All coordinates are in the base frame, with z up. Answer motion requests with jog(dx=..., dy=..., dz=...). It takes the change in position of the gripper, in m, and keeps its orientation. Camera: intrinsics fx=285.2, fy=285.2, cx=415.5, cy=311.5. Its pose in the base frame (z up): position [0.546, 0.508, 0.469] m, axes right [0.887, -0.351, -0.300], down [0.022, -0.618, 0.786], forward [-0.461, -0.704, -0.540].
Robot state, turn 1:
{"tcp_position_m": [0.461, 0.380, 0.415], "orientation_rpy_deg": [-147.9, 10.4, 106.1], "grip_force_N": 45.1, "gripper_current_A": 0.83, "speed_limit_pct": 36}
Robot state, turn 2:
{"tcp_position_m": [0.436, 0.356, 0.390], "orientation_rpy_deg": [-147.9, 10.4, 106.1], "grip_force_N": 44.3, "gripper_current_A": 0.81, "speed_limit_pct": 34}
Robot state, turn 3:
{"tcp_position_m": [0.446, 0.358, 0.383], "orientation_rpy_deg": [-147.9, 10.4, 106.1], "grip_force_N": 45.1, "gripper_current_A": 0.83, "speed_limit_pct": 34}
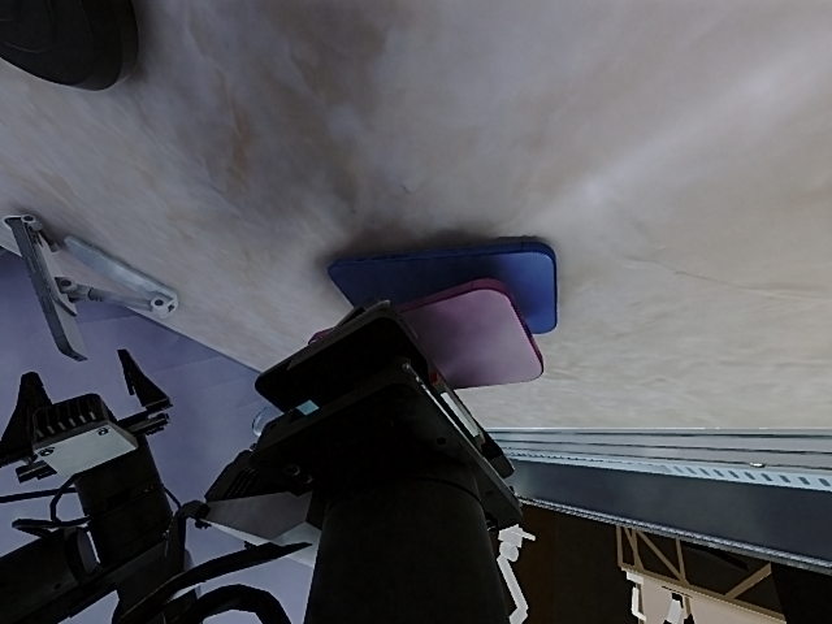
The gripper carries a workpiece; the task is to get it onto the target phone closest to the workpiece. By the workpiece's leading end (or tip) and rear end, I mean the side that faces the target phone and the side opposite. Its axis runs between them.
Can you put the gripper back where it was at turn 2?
jog(dx=-0.010, dy=-0.002, dz=0.007)
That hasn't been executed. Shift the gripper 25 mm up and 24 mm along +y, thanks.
jog(dx=0.000, dy=0.024, dz=0.025)
